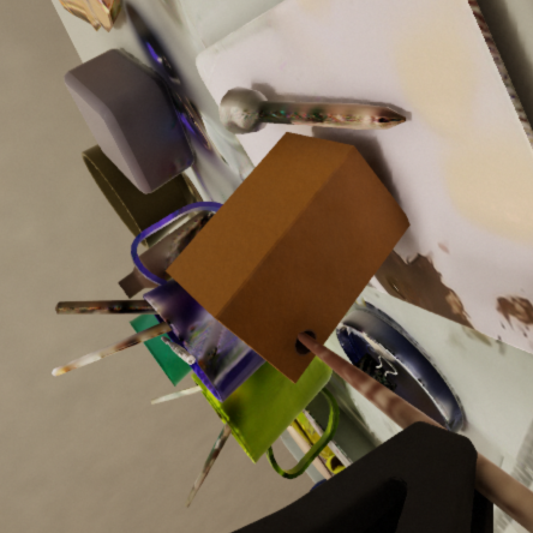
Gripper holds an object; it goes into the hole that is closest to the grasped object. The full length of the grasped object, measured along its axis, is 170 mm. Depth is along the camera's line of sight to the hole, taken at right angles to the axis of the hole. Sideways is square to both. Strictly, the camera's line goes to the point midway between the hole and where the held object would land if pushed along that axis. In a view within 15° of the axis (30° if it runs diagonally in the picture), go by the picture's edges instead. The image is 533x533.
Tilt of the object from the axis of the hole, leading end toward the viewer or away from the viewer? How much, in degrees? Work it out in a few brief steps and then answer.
If it were straight, the object would be seen about 43° from end-on
It's seen about 32° from end-on
Its rear end leans 43 - 32 = 11° toward the viewer, so its leading end points away from the viewer
Answer: 11° away

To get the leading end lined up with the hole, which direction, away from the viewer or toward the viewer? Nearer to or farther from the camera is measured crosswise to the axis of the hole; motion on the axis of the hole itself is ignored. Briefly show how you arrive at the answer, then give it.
Leading end at (299, 335), hole at (305, 342)
Gap along the axis ≈ 1.5 mm
Pushed straight in, it lands at (297, 333)
Its miss has a component of 12.3 px toward the viewer
Scale that way ≈ 2.17 px/mm
Offset = 12.3 / 2.17 = 5.7 mm
Answer: Away
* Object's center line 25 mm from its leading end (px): (336, 362)
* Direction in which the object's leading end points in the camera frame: [-0.41, 0.00, 0.91]
